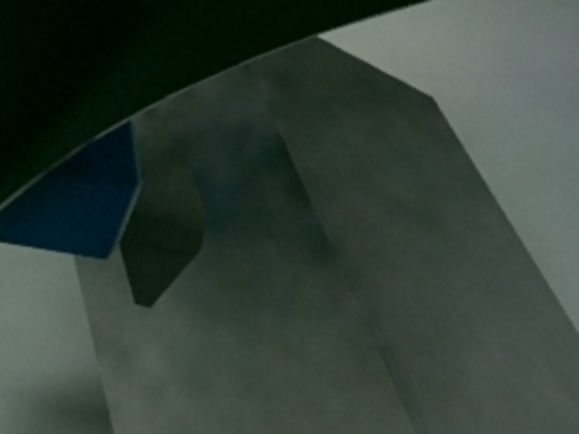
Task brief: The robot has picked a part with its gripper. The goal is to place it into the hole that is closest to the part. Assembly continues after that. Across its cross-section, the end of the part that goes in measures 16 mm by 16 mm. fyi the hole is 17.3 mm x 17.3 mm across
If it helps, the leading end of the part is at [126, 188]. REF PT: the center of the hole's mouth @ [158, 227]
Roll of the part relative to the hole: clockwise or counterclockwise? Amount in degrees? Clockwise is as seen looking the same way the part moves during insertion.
Counterclockwise, 2°
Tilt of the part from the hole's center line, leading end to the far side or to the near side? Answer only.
Near side
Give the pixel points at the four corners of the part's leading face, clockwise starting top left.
[137, 110], [147, 183], [114, 264], [108, 191]
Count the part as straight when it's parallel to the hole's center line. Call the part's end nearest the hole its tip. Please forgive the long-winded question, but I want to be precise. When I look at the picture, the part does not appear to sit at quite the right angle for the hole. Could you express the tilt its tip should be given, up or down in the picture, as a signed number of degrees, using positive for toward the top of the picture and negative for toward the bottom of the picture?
-4°
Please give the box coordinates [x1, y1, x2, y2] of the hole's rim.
[112, 131, 213, 320]
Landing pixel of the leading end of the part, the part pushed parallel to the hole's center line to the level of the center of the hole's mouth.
[147, 194]
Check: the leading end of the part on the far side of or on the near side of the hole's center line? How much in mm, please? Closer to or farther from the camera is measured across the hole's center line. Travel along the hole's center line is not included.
Far side, 4.5 mm
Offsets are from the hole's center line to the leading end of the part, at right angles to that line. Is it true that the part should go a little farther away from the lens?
No
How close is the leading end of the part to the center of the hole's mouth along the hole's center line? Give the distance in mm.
3.3 mm
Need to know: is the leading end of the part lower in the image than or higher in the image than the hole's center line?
Higher
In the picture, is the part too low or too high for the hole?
It's too high in the picture.
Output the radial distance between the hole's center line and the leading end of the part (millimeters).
5.9 mm
